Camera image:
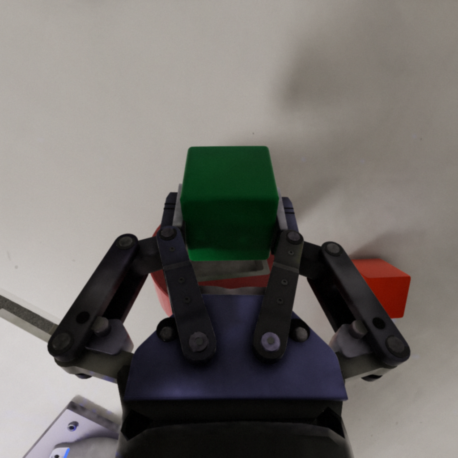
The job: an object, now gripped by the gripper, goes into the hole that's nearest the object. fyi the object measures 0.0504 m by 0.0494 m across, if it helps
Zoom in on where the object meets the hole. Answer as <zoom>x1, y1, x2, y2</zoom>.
<zoom>110, 100, 300, 290</zoom>
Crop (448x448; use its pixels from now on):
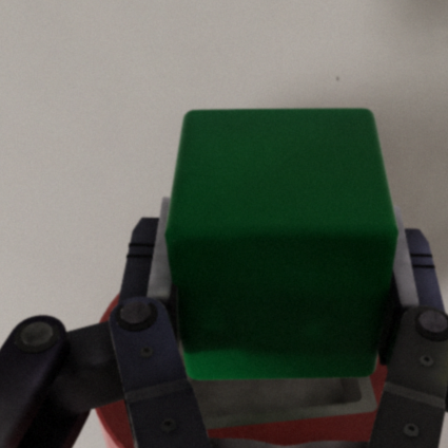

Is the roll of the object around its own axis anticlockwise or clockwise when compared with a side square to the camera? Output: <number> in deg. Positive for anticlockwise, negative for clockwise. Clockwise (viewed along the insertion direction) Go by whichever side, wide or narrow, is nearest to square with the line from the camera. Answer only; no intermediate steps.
+1.0

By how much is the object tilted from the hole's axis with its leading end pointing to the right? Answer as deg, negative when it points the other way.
+0.9

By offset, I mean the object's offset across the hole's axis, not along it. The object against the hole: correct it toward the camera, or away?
away

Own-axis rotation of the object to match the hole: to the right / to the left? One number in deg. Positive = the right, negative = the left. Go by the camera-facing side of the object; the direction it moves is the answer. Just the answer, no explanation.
+6.8

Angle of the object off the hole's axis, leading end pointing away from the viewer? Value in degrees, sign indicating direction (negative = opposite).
+0.6

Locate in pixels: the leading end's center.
[279, 311]

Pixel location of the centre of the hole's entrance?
[268, 344]

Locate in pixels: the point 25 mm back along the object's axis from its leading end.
[279, 245]

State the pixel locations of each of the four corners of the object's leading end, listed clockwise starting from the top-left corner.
[199, 253], [357, 252], [375, 381], [186, 383]

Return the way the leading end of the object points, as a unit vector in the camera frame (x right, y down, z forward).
[0.00, 0.69, 0.72]

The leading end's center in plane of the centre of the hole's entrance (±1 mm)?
No

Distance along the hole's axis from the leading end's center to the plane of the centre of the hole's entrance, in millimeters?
22.7 mm

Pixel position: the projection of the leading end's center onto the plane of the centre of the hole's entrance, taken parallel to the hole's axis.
[278, 362]

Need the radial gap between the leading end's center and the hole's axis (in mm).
8.2 mm
